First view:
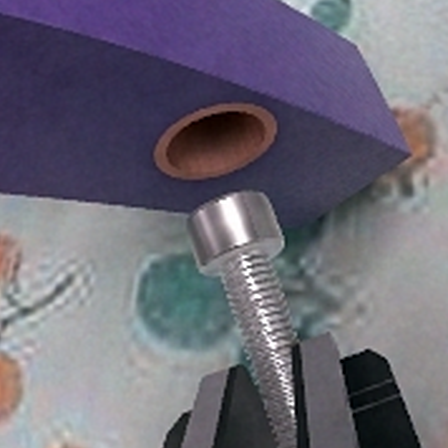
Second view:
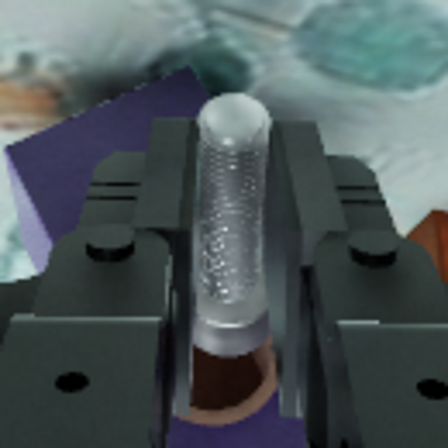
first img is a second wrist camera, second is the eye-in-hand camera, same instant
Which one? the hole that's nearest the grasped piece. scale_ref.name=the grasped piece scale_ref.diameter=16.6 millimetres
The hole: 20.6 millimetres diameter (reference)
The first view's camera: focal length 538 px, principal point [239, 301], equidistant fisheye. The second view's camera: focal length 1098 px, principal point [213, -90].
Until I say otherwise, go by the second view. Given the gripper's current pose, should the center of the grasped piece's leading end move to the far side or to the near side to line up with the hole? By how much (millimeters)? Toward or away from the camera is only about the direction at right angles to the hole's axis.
0 mm
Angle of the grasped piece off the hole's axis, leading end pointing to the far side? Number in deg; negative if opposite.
-4
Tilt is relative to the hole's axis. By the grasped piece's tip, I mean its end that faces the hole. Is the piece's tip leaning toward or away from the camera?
It's leaning toward the camera.
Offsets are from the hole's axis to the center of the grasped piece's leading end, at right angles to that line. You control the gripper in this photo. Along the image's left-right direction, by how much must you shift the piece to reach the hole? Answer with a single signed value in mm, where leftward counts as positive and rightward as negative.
+2 mm
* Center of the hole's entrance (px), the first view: [216, 144]
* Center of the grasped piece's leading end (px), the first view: [226, 210]
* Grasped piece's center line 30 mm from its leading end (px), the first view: [277, 361]
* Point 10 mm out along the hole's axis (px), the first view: [230, 185]
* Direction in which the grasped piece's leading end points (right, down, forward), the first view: [-0.31, -0.93, 0.21]
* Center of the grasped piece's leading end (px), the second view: [227, 310]
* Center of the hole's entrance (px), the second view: [211, 349]
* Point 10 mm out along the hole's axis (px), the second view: [213, 324]
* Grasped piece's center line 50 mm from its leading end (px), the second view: [234, 118]
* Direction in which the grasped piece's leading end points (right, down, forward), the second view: [-0.01, 0.76, 0.65]
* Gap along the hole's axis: 14 mm
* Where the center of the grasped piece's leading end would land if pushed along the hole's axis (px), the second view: [225, 347]
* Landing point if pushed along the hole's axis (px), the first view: [206, 149]
